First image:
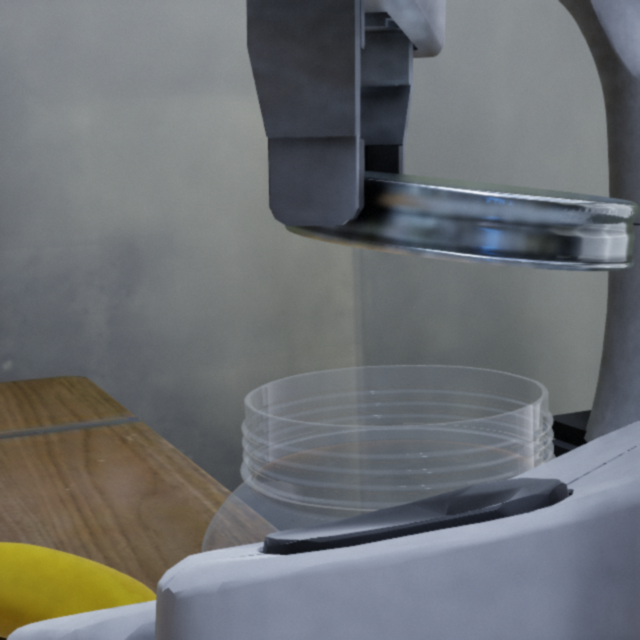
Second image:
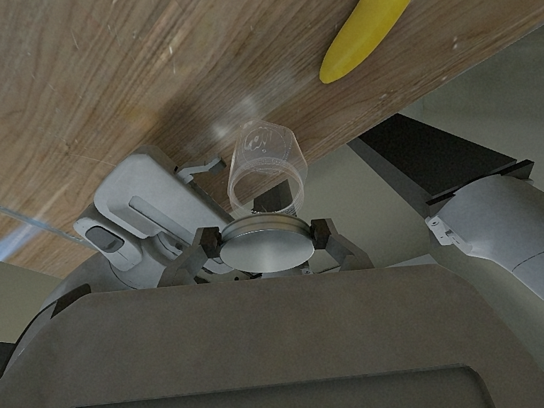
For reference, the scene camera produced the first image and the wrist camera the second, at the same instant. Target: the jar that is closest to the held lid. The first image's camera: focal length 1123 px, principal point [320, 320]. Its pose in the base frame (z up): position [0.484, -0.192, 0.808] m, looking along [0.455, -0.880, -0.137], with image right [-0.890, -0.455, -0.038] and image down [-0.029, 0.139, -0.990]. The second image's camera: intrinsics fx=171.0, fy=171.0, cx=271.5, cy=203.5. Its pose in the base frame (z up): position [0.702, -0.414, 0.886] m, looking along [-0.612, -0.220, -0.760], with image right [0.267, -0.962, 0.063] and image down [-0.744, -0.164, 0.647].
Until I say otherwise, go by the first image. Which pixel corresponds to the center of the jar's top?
[394, 391]
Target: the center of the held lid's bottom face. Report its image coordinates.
[456, 245]
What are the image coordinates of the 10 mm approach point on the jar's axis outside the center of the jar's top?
[393, 352]
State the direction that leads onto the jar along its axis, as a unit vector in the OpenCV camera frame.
[0.04, 0.99, 0.14]
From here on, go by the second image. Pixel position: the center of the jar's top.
[267, 201]
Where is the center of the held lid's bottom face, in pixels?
[266, 240]
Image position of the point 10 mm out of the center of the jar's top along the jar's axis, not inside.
[268, 207]
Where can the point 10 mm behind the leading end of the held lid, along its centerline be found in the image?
[267, 250]
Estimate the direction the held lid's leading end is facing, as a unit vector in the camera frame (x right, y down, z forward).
[-0.07, -0.75, 0.66]
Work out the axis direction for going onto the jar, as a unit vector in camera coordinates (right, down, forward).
[-0.06, -0.65, 0.76]
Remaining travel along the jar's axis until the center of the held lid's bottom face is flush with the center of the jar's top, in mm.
37 mm
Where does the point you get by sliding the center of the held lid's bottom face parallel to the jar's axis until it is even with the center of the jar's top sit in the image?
[265, 213]
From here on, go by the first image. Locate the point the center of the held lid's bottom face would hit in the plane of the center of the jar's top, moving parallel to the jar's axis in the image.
[459, 394]
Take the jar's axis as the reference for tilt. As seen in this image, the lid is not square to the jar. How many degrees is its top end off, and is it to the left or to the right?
8 degrees, to the right
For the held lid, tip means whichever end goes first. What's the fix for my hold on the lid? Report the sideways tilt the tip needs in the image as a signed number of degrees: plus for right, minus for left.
8°
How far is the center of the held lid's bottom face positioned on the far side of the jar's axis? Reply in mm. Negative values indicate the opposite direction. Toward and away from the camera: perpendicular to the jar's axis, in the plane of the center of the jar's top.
-5
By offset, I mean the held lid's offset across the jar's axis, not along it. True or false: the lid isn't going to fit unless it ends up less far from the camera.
False
